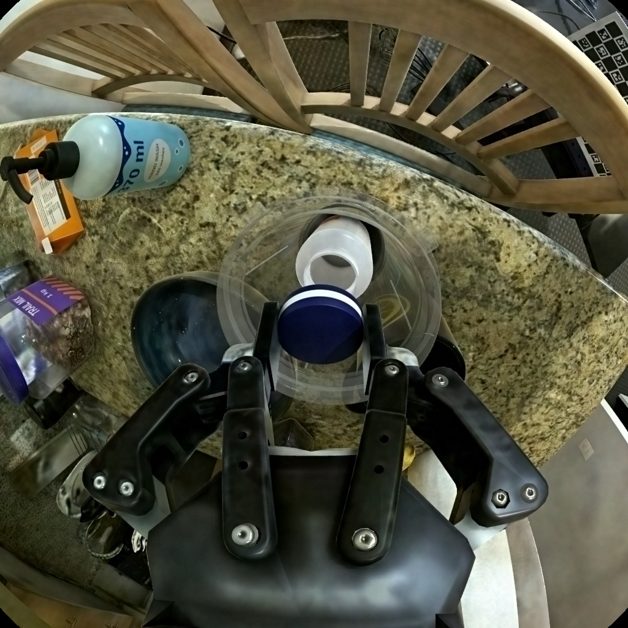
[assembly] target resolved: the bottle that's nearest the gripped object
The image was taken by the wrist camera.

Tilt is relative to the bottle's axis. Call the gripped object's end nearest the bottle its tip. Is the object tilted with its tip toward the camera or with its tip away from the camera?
It's tilted 14° with its tip toward the camera.
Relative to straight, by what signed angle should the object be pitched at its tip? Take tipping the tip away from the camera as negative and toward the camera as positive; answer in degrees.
-14°
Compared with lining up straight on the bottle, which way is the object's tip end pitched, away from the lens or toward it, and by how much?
Toward the lens, 14°
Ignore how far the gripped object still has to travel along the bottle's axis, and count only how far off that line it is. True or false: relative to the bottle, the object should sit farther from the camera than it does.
False
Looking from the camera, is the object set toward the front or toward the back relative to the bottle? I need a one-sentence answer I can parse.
It is set toward the back.
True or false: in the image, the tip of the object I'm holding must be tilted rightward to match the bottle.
True
